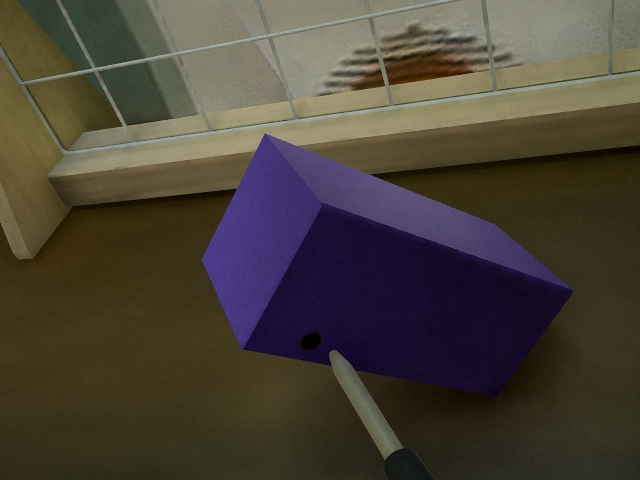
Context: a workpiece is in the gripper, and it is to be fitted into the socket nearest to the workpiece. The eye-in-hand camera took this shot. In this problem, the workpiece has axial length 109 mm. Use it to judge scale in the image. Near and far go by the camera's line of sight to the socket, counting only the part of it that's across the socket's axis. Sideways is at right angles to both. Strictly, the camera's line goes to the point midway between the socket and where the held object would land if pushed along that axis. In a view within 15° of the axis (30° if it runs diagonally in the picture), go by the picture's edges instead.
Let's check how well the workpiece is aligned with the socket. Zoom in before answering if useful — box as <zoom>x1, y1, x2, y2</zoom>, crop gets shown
<zoom>260, 300, 410, 450</zoom>
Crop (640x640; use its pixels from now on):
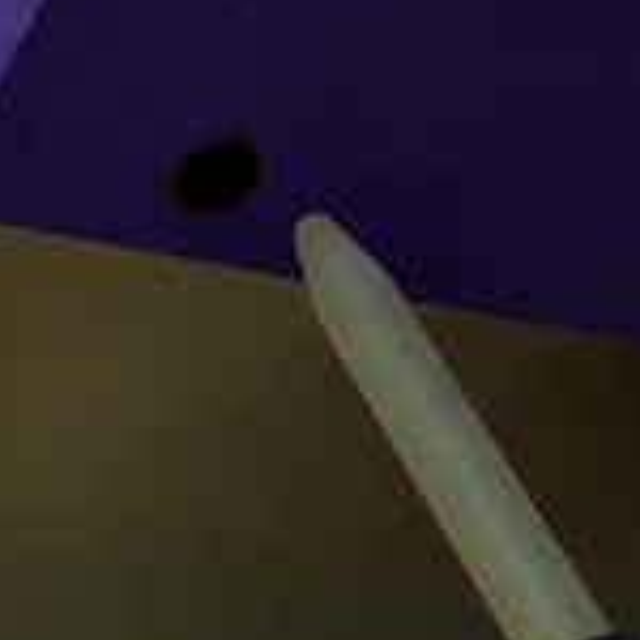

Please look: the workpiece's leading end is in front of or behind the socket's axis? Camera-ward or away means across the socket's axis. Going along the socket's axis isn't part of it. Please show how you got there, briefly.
Leading end at (312, 228), socket at (217, 177)
Gap along the axis ≈ 5.8 mm
Pushed straight in, it lands at (275, 168)
Its miss has a component of 21.9 px away from the viewer
Scale that way ≈ 11.64 px/mm
Offset = 21.9 / 11.64 = 1.9 mm
Answer: Behind

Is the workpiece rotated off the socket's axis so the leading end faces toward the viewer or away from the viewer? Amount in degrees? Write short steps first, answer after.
If it were straight, the workpiece would be seen about 47° from end-on
It's seen about 49° from end-on
Its tail end leans 49 - 47 = 2° away from the viewer, so its leading end points toward the viewer
Answer: 2° toward
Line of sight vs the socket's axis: 45°
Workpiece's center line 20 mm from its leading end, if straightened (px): (455, 464)
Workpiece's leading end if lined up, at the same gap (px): (253, 238)
